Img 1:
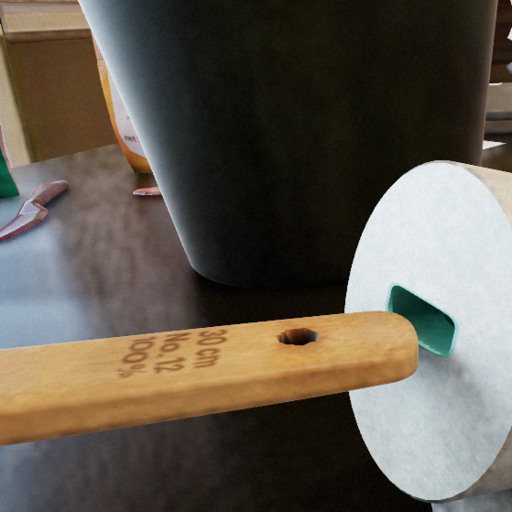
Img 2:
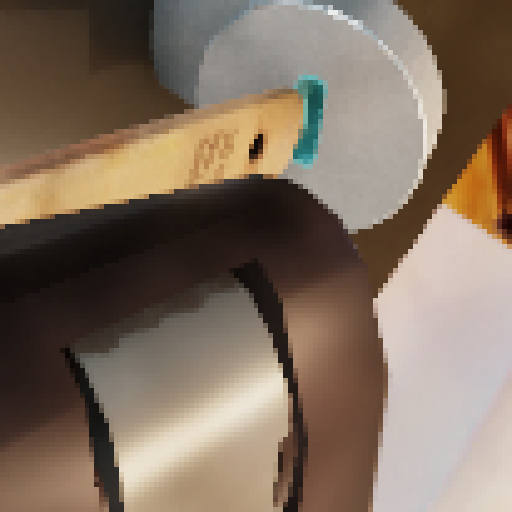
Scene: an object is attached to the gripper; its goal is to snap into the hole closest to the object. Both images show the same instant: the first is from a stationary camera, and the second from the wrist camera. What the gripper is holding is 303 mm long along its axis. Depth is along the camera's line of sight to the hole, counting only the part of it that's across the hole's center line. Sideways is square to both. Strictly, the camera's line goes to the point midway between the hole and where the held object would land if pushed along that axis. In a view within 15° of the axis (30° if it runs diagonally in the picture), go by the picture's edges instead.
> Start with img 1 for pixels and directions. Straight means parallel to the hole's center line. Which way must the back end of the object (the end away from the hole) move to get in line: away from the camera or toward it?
Toward it
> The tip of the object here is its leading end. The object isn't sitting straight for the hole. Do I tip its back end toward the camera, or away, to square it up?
Toward
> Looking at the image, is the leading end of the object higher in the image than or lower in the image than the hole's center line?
lower
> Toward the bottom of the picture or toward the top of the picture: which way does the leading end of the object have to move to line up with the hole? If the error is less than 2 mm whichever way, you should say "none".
up
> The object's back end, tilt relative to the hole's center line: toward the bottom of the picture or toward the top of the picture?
down
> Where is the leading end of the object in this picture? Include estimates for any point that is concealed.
(411, 341)
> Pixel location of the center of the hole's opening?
(418, 319)
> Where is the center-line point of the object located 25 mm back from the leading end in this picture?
(269, 358)
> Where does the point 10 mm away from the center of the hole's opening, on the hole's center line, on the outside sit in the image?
(371, 319)
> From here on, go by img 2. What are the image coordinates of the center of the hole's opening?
(305, 120)
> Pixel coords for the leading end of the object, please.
(288, 127)
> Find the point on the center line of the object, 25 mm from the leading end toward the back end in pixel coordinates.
(234, 148)
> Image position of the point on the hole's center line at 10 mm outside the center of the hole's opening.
(290, 140)
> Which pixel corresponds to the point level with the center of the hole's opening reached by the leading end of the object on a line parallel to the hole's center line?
(291, 123)
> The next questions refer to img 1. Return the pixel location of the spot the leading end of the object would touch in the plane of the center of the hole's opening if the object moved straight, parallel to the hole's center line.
(420, 341)
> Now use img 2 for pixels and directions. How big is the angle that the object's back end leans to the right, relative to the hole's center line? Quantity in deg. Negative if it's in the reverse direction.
-16.7
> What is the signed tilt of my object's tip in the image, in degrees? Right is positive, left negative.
16.7°
